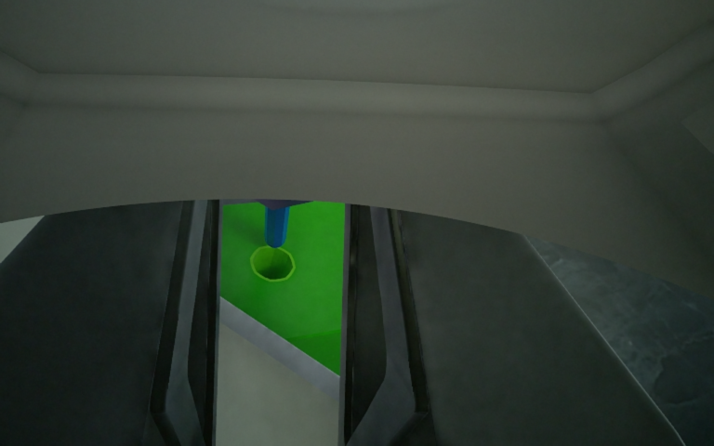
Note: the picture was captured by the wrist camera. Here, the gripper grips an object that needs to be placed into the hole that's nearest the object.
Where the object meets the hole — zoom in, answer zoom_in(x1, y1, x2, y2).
zoom_in(170, 110, 370, 310)
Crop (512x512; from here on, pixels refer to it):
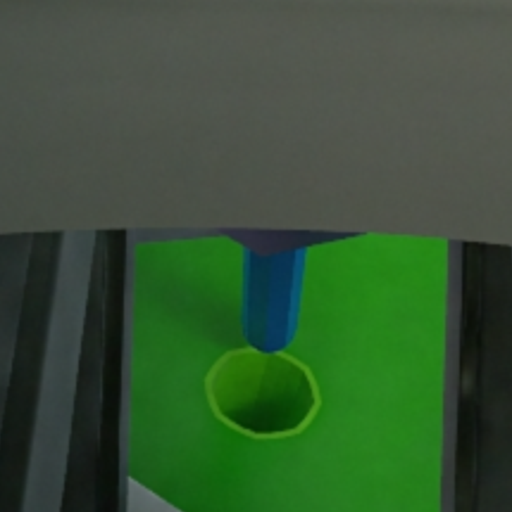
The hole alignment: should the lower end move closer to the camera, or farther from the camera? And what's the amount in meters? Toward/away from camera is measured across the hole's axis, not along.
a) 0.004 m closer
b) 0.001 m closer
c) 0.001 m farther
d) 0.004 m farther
a
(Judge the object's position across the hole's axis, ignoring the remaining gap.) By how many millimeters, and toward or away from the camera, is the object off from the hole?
4 mm away from the camera.
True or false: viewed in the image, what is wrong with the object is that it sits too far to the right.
False
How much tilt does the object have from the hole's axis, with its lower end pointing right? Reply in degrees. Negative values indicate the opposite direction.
3
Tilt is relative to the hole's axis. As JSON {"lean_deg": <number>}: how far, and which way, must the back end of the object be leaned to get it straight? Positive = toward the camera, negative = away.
{"lean_deg": -23}
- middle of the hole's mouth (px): [263, 391]
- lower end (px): [268, 334]
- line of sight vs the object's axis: 18°
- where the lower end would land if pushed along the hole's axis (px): [261, 360]
